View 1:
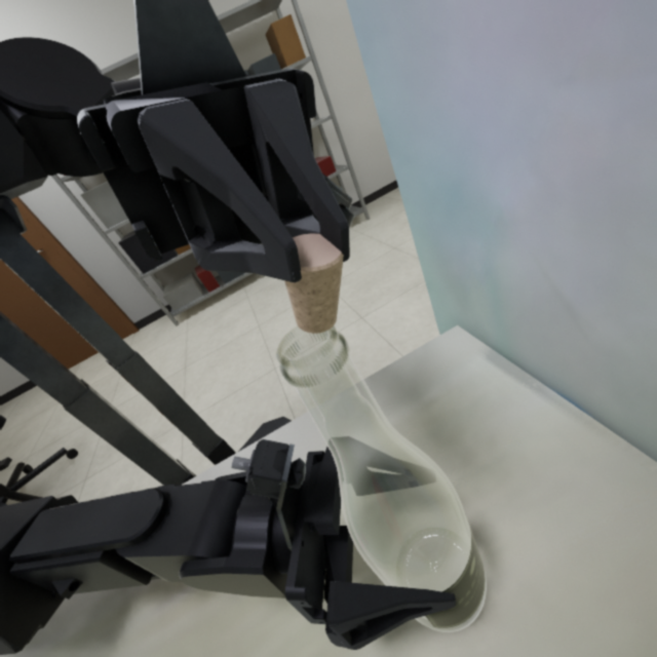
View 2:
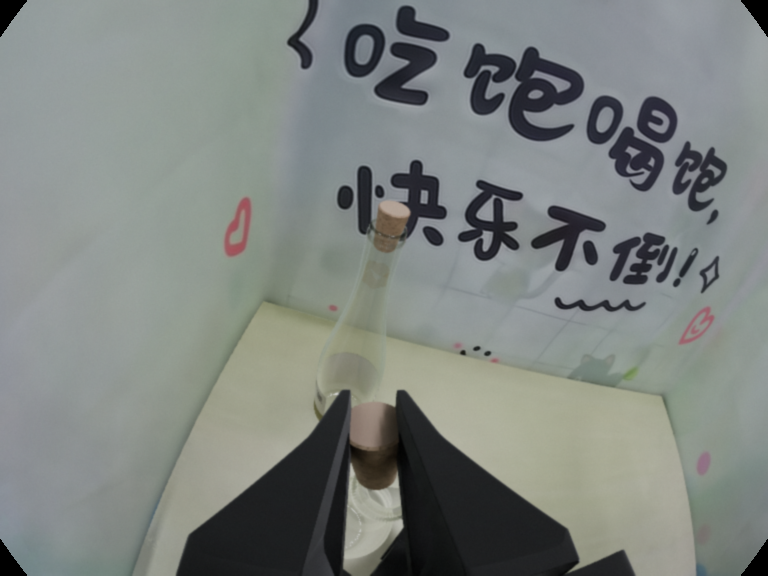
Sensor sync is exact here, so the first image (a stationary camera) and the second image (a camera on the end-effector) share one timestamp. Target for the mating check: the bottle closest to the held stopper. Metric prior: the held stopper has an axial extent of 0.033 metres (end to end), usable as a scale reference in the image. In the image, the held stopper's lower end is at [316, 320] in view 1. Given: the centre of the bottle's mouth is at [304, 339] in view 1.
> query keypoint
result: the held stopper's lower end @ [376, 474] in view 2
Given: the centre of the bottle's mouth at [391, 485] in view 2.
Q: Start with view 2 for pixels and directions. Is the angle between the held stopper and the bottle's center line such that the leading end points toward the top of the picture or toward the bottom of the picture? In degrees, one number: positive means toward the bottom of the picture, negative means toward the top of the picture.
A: 19
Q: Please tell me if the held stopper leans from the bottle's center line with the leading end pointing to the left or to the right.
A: Right
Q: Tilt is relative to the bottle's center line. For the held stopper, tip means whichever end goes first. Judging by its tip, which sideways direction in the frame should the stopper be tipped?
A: Left
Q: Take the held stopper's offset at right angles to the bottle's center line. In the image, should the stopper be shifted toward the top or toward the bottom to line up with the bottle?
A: Toward the bottom
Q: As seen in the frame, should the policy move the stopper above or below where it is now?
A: Below
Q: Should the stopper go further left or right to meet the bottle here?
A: right
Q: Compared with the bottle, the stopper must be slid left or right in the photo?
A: Right
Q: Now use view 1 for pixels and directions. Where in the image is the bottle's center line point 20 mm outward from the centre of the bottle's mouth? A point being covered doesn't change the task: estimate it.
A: [282, 301]
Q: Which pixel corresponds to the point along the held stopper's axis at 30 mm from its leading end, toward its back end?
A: [311, 258]
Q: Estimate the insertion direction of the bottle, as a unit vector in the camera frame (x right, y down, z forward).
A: [0.38, 0.75, 0.54]
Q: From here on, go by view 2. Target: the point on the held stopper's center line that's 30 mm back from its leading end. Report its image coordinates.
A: [373, 429]
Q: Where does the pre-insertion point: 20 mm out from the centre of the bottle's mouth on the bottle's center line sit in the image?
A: [403, 475]
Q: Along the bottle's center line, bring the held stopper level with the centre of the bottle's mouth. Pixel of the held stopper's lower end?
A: [373, 477]
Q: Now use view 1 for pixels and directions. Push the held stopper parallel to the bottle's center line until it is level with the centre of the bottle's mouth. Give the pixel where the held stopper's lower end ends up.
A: [322, 331]
